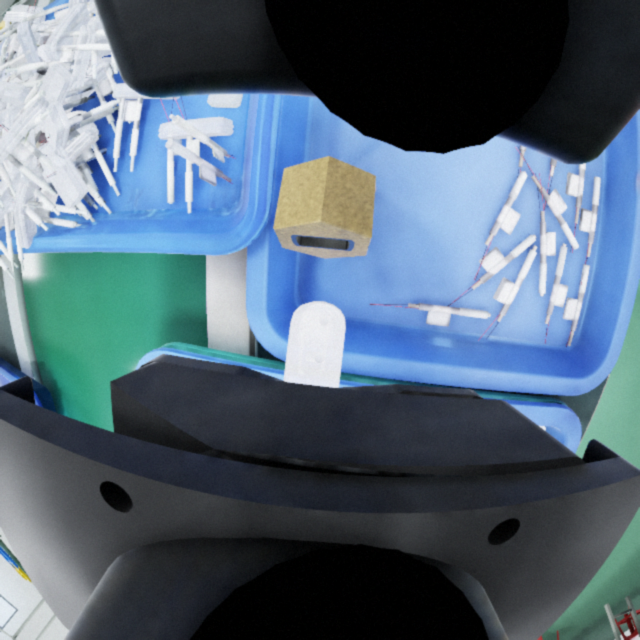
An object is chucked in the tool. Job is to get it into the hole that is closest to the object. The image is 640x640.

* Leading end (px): (320, 302)
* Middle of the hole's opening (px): (322, 243)
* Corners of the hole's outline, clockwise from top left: (295, 235), (349, 240), (348, 250), (298, 245)
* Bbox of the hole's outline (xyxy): [295, 235, 349, 250]
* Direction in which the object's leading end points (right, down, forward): [0.11, -0.99, 0.10]
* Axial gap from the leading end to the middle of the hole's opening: 28.0 mm
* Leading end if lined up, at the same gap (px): (315, 304)
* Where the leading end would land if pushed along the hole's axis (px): (328, 237)
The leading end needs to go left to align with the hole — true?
Yes
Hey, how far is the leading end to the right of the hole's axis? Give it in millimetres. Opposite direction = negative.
2.0
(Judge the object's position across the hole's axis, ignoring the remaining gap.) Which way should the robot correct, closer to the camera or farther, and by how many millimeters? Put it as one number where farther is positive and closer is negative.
+7.9 mm
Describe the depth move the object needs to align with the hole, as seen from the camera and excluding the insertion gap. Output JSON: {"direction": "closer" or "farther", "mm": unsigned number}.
{"direction": "farther", "mm": 7.9}
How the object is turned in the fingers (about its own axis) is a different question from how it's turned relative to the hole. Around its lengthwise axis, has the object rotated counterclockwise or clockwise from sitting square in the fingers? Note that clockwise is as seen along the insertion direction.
Clockwise
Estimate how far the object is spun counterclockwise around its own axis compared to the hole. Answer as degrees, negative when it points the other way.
-27
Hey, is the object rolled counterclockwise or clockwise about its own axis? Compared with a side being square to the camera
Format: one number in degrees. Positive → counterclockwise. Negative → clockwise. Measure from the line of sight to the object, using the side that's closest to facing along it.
-24
